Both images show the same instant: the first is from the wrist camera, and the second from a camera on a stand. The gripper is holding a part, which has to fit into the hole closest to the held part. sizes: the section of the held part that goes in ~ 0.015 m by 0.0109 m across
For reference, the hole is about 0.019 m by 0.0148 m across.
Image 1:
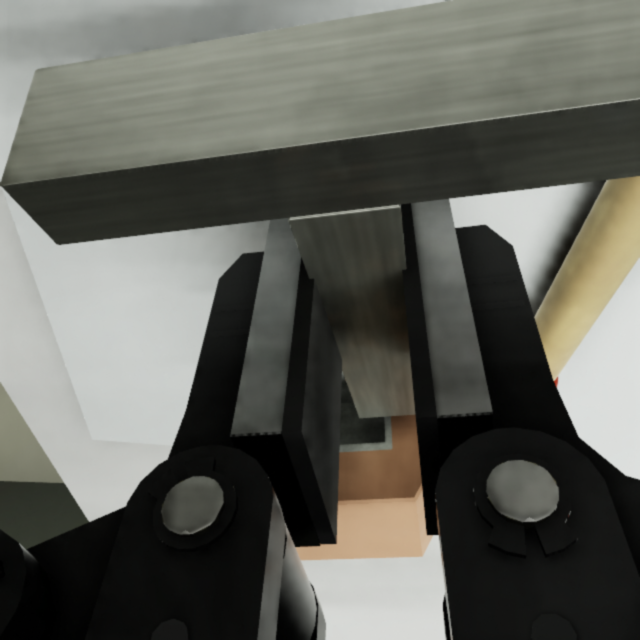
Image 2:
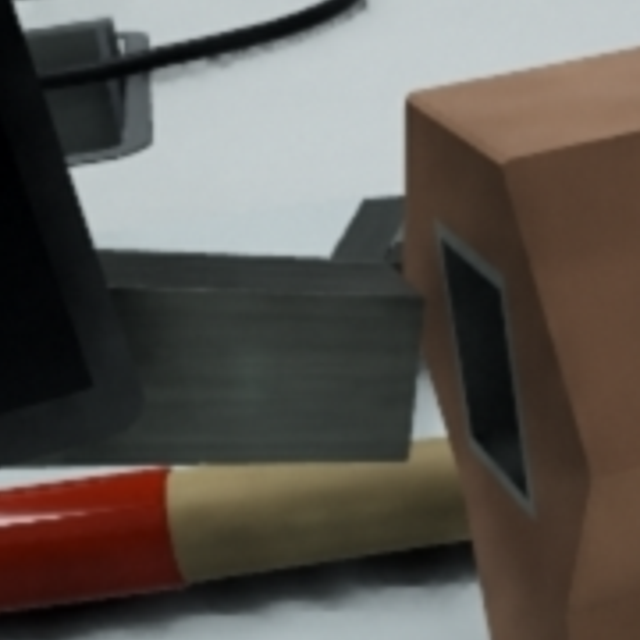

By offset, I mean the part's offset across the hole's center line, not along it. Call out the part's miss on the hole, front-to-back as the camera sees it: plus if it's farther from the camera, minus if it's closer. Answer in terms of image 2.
+8.2 mm
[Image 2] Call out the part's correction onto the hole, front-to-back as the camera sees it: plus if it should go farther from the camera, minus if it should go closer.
-8.2 mm
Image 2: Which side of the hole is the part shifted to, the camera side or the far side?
The far side, 8.2 mm.
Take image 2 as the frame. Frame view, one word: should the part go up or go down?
down
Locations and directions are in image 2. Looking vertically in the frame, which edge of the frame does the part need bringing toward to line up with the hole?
The bottom edge
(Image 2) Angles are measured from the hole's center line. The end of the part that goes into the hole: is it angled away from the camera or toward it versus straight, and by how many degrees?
Away from the camera, 6°
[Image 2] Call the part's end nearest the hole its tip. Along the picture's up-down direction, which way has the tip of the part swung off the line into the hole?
Downward
